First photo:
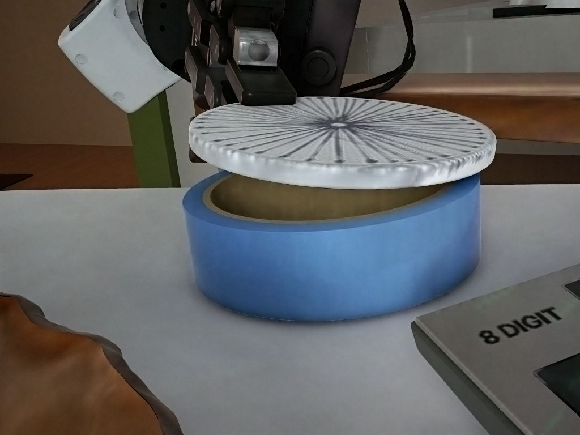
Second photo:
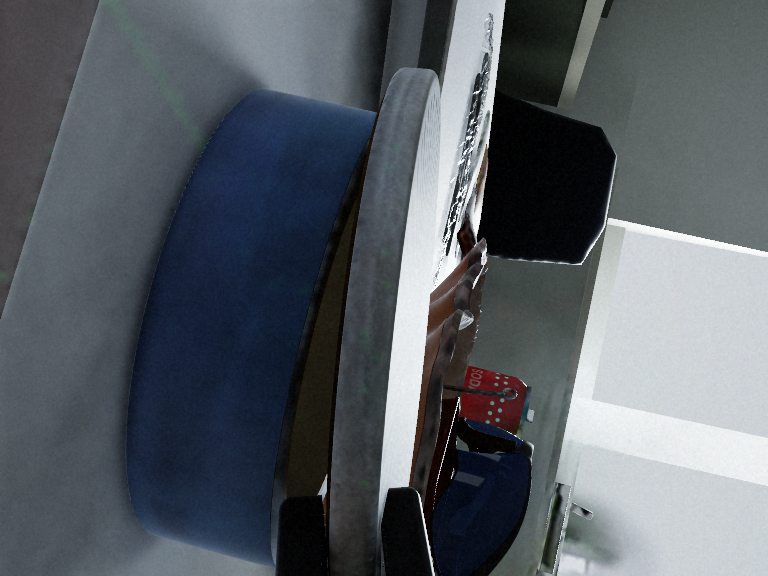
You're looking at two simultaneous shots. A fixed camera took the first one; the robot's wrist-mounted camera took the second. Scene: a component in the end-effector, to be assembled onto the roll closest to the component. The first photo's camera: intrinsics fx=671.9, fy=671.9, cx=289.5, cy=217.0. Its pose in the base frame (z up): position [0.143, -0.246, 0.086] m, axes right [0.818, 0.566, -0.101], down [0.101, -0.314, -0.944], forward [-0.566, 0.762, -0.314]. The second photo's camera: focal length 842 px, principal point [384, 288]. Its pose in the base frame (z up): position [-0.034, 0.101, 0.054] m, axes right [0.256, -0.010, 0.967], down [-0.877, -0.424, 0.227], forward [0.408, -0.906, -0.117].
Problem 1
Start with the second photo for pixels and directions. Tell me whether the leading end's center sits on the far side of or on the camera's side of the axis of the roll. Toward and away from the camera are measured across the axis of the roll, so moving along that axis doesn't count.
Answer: camera's side
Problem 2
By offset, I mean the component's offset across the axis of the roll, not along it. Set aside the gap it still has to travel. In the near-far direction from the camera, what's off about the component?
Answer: It's too near the camera.
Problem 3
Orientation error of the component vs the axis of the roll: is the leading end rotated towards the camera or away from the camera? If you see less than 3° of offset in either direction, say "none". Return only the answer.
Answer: none
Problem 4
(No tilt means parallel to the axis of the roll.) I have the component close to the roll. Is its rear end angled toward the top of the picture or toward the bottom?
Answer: Top
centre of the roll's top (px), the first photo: [328, 181]
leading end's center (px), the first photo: [339, 146]
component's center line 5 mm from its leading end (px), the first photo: [340, 131]
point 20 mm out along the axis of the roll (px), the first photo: [323, 121]
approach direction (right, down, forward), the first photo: [0.10, 0.94, 0.31]
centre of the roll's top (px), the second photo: [344, 341]
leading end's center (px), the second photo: [373, 341]
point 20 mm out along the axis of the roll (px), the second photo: [436, 363]
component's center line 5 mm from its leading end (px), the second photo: [399, 344]
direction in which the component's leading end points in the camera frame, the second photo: [-0.99, -0.10, 0.10]
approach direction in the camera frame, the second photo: [-0.97, -0.23, 0.12]
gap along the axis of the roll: 8 mm
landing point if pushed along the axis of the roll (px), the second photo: [334, 331]
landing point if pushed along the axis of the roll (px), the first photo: [341, 168]
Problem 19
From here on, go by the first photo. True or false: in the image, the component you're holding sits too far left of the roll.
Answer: False
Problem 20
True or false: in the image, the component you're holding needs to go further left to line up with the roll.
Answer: True
